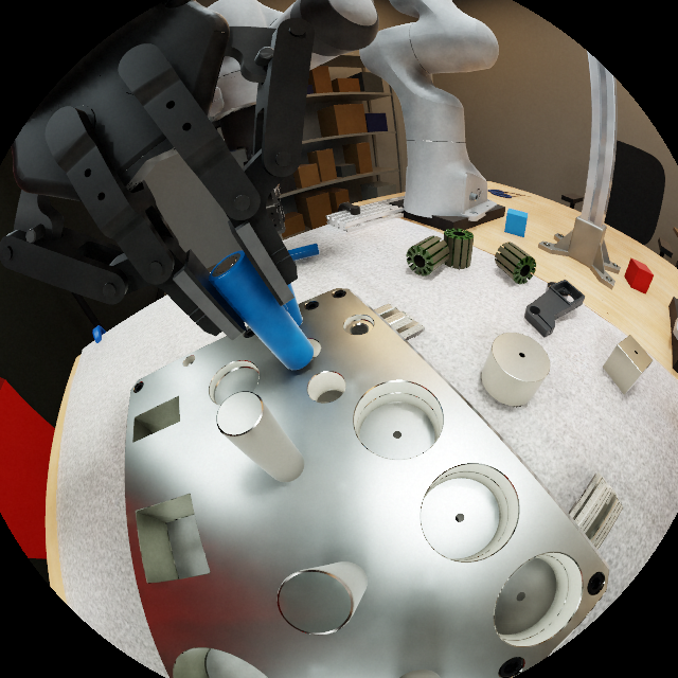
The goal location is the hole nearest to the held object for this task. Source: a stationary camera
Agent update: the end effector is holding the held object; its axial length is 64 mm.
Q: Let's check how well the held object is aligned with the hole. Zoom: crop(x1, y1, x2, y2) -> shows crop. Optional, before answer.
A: crop(180, 210, 390, 420)
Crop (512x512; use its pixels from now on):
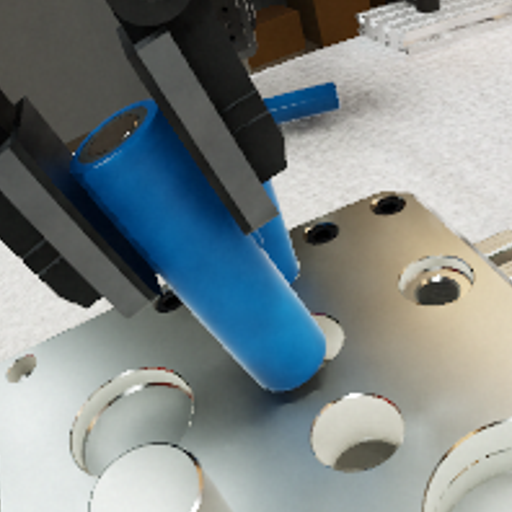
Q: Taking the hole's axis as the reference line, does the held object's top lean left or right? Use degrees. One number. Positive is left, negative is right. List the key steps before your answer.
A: Leading end at (290, 357)
50 mm back along its center line: (157, 193)
If it were straight, that would be at (220, 158)
The difference has a component of 70.4 px left
At about 5.83 px/mm, that's 70.4 / 5.83 = 12.1 mm
Its top leans asin(12.1 / 50) = 14° that way, so its leading end points right
Final answer: 14
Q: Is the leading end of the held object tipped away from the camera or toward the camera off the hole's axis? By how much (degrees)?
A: away, 2°
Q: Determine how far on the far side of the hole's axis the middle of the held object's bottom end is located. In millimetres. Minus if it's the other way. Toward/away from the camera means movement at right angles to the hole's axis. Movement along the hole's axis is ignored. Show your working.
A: Leading end at (290, 357), hole at (303, 342)
Gap along the axis ≈ 3.3 mm
Pushed straight in, it lands at (294, 367)
Its miss has a component of 20.9 px toward the camera
Scale that way ≈ 3.09 px/mm
Offset = 20.9 / 3.09 = 6.8 mm
Final answer: -6.8
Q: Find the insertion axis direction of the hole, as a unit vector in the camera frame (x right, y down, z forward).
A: [0.15, 0.72, 0.68]
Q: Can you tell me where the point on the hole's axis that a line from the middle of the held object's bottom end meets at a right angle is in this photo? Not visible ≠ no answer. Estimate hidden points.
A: (299, 331)
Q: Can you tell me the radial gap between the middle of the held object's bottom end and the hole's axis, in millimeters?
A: 7.7 mm
